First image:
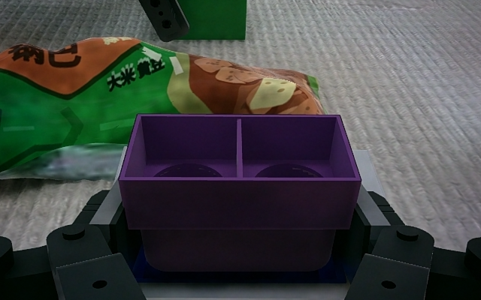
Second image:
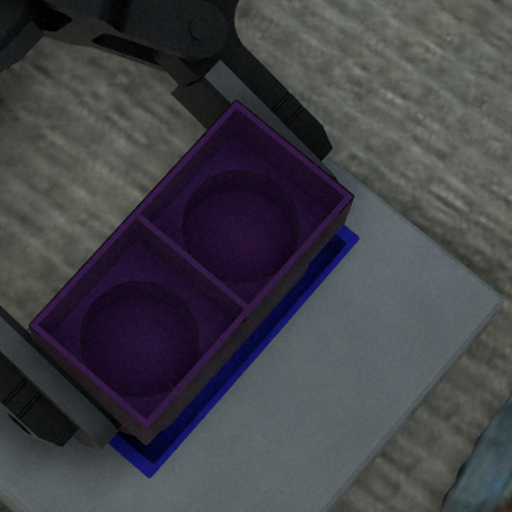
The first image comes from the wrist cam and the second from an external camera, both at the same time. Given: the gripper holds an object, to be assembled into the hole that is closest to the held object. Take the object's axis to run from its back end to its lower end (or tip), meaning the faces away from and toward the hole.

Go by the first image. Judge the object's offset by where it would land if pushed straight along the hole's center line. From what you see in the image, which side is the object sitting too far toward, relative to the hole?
The right

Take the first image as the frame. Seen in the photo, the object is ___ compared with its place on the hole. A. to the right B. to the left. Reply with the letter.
A

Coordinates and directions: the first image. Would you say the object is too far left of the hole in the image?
No
